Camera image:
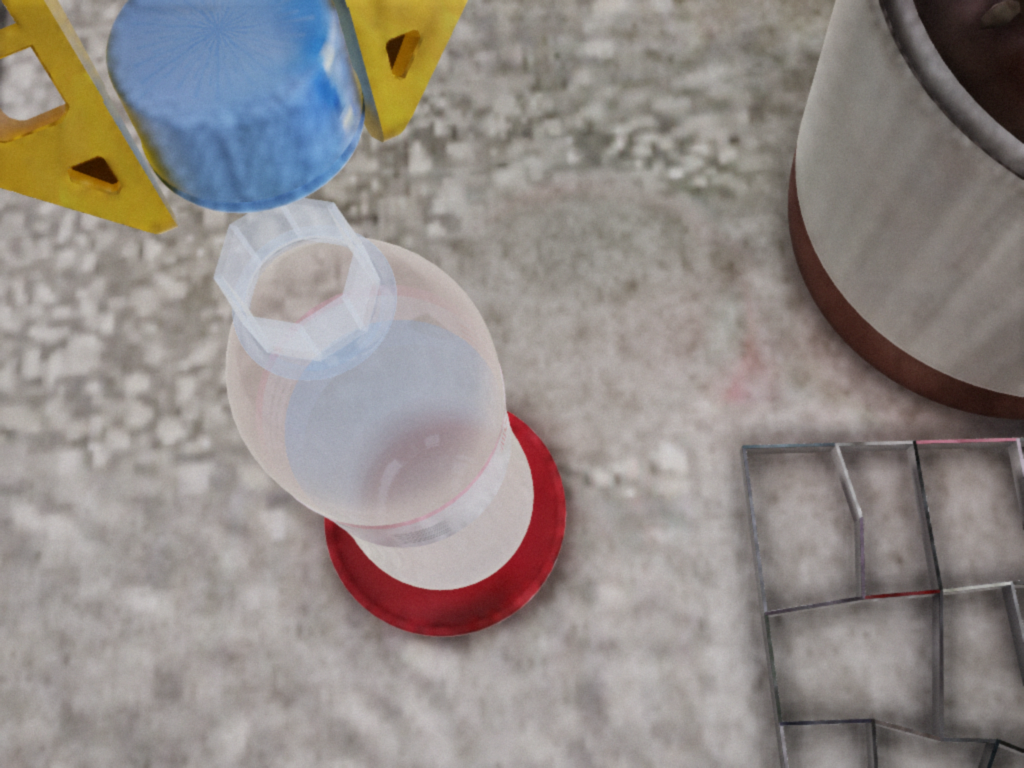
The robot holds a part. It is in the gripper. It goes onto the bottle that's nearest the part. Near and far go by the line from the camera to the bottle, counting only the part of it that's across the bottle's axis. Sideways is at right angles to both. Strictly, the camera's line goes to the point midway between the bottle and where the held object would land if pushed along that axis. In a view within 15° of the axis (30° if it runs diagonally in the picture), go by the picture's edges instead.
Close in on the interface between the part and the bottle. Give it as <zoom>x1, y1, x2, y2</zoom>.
<zoom>60, 0, 600, 540</zoom>
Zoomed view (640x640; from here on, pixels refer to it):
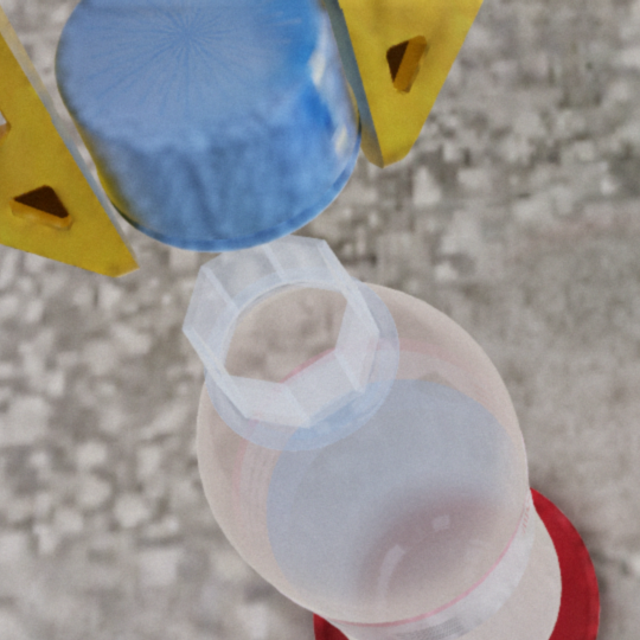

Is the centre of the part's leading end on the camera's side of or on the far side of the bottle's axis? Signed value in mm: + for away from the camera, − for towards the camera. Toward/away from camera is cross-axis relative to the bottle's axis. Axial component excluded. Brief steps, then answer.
Lower end at (233, 148), bottle at (270, 308)
Gap along the axis ≈ 35.0 mm
Pushed straight on, it lands at (302, 273)
Its miss has a component of 14.8 px away from the camera
Scale that way ≈ 6.01 px/mm
Offset = 14.8 / 6.01 = 2.5 mm
So: 2.5

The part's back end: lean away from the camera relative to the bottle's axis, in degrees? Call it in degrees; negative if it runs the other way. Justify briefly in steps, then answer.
If it were straight, the part would be seen about 35° from end-on
It's seen about 43° from end-on
Its back end leans 43 - 35 = 8° away from the camera, so its lower end points towards the camera
So: 8

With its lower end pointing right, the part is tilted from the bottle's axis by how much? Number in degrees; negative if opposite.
-6
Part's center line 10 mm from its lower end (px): (210, 91)
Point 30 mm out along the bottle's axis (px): (206, 210)
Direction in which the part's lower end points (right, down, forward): [0.06, 0.46, 0.89]
